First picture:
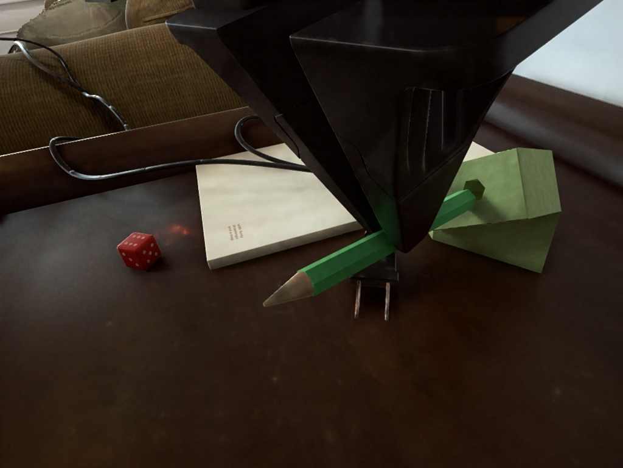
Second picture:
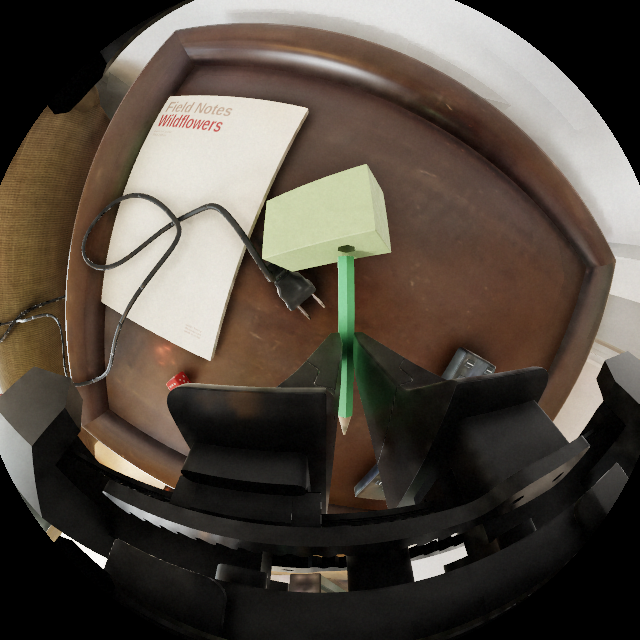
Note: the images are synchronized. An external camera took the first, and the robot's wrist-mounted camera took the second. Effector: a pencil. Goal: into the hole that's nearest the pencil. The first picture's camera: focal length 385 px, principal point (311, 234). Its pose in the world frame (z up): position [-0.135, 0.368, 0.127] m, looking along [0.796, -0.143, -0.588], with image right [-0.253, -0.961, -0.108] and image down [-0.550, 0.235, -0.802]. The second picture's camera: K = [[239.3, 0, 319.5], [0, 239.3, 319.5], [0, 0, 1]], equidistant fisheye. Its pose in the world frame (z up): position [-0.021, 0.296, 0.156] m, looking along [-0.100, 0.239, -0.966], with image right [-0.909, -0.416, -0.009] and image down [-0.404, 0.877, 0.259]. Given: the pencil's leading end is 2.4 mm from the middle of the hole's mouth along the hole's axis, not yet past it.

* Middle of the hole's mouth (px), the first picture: (473, 190)
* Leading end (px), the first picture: (466, 198)
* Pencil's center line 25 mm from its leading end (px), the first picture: (424, 220)
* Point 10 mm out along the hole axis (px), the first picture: (459, 191)
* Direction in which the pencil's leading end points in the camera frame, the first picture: [0.77, -0.34, 0.55]
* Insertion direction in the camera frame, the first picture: [0.74, -0.11, 0.66]
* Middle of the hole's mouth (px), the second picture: (346, 248)
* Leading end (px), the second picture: (345, 256)
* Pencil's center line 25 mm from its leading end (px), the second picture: (346, 312)
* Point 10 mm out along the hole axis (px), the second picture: (347, 270)
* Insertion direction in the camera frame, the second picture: [-0.01, -0.99, 0.12]
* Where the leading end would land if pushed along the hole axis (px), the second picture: (345, 251)
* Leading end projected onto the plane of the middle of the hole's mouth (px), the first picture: (469, 198)

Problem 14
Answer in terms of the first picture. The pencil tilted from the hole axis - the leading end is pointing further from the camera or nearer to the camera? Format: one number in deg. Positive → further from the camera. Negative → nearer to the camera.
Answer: -6

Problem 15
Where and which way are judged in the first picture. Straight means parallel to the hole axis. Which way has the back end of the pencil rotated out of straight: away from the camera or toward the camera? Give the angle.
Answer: Away from the camera, 6°

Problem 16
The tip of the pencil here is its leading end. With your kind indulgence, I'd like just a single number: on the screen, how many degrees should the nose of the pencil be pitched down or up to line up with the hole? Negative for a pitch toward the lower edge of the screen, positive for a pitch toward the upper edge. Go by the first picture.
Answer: -13°

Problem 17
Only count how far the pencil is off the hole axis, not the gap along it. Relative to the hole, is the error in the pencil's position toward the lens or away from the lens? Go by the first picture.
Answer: Away from the lens

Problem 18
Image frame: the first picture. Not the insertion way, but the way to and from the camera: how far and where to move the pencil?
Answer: 1.6 mm closer to the camera

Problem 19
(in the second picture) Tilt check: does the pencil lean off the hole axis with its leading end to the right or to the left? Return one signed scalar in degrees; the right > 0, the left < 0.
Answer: 1
